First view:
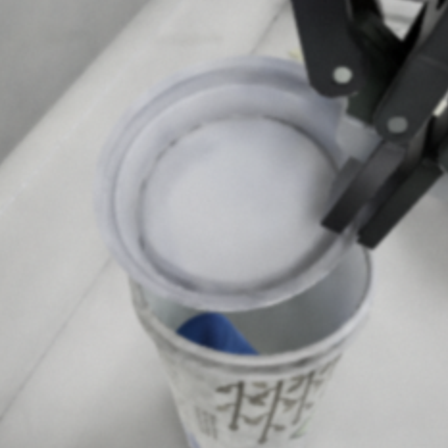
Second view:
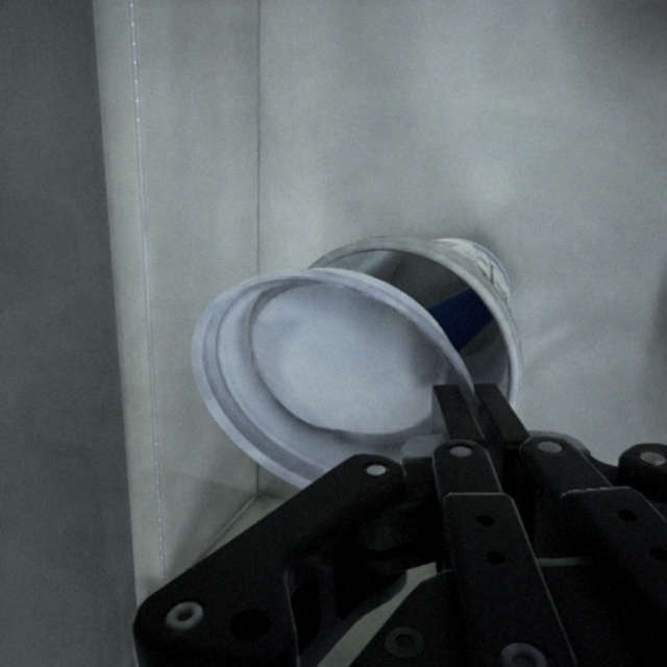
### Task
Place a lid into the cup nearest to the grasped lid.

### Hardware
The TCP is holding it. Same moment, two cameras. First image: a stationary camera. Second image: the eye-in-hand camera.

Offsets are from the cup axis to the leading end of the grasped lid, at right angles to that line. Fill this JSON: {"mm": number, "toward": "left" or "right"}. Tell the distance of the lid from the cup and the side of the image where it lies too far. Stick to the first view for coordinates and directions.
{"mm": 5.5, "toward": "left"}

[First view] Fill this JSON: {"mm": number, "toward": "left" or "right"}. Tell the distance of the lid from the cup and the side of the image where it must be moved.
{"mm": 5.5, "toward": "right"}

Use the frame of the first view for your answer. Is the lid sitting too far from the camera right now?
Yes

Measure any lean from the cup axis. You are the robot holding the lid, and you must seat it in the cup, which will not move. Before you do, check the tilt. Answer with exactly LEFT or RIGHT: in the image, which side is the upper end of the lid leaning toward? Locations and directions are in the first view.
LEFT

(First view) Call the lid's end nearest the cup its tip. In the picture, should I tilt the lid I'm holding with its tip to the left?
Yes

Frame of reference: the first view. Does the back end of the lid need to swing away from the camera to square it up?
Yes
